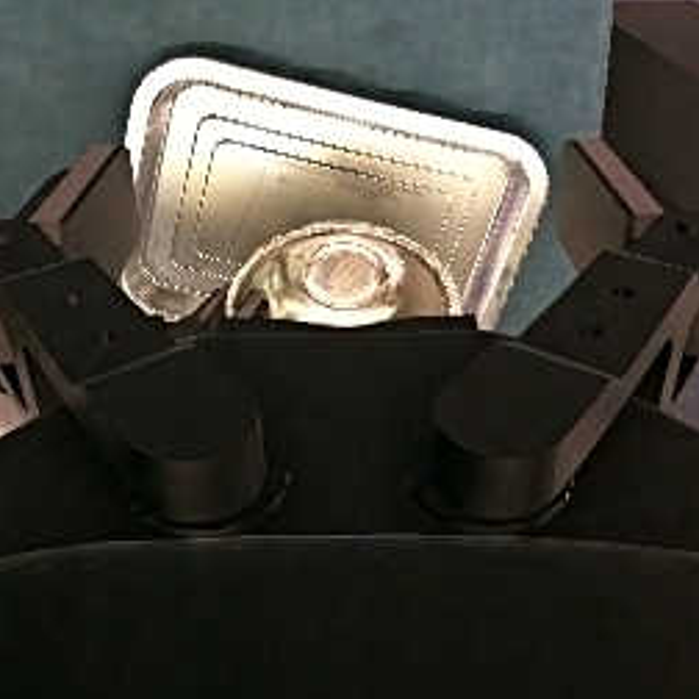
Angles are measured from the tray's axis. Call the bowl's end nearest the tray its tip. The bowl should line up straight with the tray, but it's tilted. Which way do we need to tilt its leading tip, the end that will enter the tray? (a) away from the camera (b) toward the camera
a
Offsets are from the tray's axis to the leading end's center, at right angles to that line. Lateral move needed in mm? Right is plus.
-14.3 mm
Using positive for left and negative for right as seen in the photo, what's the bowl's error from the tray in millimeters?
-14.3 mm
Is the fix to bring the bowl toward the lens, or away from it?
Toward the lens, 22.8 mm.
